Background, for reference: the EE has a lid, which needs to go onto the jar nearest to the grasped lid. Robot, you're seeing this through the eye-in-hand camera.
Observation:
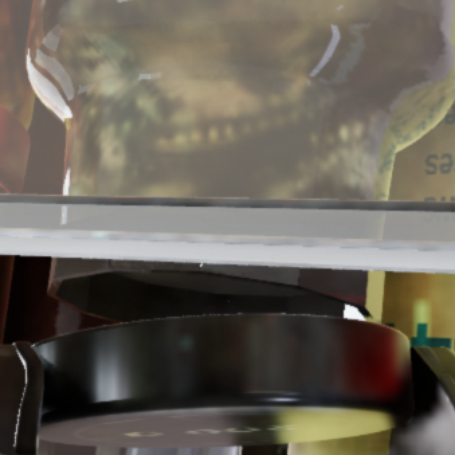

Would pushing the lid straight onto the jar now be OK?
Not yet. Tilt the lid's tail end 10° left, pivoting on its leading end. Shift the lid 0.7 mm left and 4.3 mm away from the camera. Then slide it straight on.

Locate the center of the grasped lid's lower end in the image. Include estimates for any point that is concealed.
[206, 353]

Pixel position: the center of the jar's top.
[206, 311]

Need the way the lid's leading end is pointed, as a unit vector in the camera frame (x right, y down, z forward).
[-0.01, -0.97, 0.24]

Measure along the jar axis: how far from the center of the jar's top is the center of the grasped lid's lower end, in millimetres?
7.4 mm

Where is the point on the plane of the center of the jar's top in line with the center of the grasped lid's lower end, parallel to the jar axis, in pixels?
[212, 306]
